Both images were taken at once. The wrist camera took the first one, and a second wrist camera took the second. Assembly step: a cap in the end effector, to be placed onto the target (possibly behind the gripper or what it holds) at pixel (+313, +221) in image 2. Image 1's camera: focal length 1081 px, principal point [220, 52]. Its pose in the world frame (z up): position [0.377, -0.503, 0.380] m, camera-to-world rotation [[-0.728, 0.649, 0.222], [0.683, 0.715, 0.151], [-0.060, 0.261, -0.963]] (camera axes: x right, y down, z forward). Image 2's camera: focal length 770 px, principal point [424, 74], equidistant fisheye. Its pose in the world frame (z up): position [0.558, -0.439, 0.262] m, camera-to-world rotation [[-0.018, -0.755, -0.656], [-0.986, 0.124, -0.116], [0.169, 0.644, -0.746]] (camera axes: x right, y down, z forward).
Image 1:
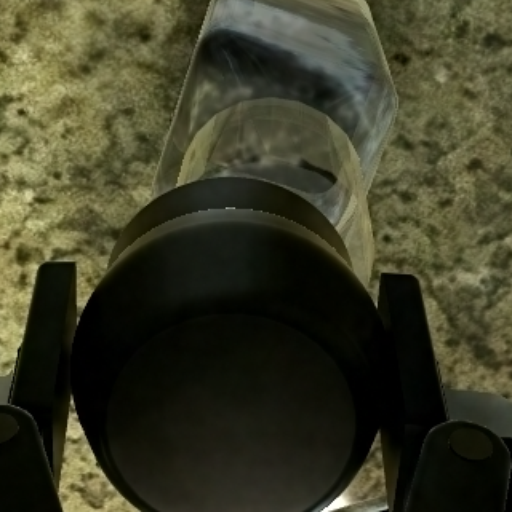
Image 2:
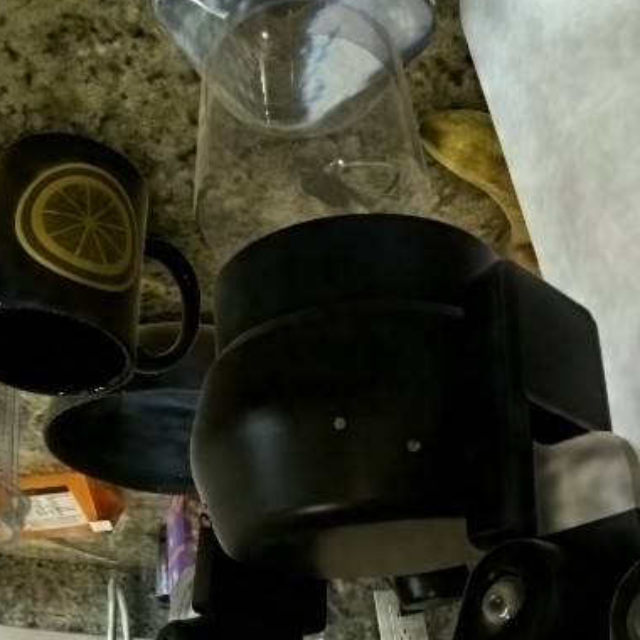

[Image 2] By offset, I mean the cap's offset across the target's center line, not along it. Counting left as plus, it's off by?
-6.3 mm
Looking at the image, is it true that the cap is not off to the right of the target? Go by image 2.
No
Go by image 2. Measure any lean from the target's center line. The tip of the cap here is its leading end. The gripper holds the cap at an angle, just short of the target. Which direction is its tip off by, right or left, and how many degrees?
Right, 2 degrees
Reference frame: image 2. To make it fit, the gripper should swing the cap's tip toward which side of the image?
Left
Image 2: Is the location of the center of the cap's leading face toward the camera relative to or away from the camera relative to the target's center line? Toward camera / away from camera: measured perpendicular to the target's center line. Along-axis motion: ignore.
Toward
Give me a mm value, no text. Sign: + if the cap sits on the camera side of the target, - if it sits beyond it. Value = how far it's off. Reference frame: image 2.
3.8
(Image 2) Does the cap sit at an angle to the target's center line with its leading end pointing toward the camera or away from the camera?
Toward
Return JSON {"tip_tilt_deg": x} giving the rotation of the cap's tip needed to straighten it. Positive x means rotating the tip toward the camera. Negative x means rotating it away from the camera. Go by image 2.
{"tip_tilt_deg": -2}
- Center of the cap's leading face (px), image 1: [229, 292]
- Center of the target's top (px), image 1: [268, 256]
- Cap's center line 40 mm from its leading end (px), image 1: [230, 416]
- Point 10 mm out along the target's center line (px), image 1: [267, 278]
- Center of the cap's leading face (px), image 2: [359, 299]
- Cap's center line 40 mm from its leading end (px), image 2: [384, 538]
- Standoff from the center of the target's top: 20.4 mm
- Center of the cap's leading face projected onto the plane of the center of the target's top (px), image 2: [346, 205]
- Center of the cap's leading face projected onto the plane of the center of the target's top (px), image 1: [234, 245]
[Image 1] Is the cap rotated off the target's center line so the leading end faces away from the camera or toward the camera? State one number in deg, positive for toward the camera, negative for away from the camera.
0
